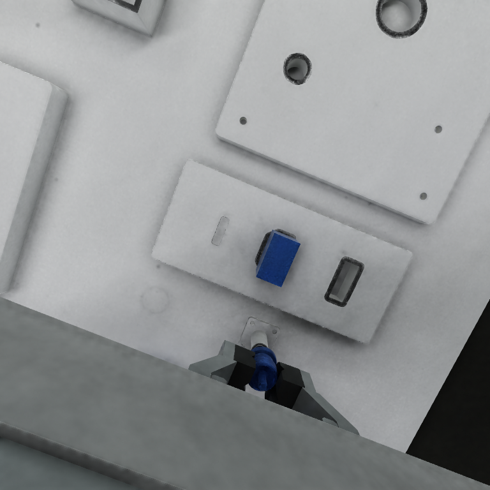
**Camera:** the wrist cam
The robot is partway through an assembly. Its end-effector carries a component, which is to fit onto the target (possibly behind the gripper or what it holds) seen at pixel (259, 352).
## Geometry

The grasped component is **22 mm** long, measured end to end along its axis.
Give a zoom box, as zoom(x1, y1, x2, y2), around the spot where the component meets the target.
zoom(220, 320, 320, 420)
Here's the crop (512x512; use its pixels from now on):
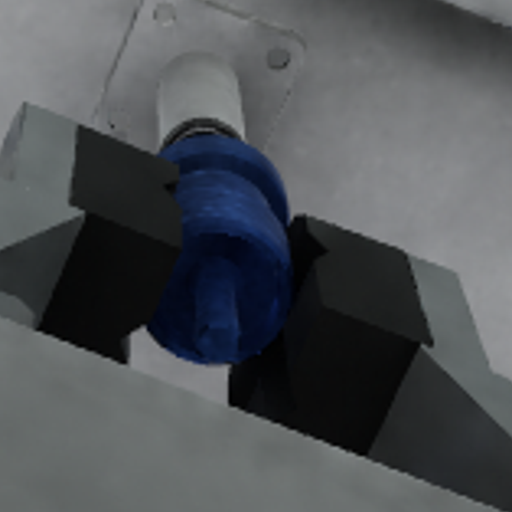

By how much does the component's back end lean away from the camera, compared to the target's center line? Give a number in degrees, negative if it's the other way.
0

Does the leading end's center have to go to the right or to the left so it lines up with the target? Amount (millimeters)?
0.3 mm left

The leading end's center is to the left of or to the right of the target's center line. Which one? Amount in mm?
0.3 mm right

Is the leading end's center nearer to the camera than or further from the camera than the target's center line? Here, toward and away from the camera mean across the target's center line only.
Further

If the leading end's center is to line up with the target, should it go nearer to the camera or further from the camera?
Nearer

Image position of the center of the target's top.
(203, 163)

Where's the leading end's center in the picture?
(209, 204)

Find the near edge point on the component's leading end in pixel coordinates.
(204, 130)

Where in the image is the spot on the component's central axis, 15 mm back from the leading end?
(215, 296)

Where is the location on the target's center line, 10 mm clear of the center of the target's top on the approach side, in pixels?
(207, 218)

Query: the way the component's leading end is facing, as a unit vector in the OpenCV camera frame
[0.01, -0.15, 0.99]

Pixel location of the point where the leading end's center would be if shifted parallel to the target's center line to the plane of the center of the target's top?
(208, 196)

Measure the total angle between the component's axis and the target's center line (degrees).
0
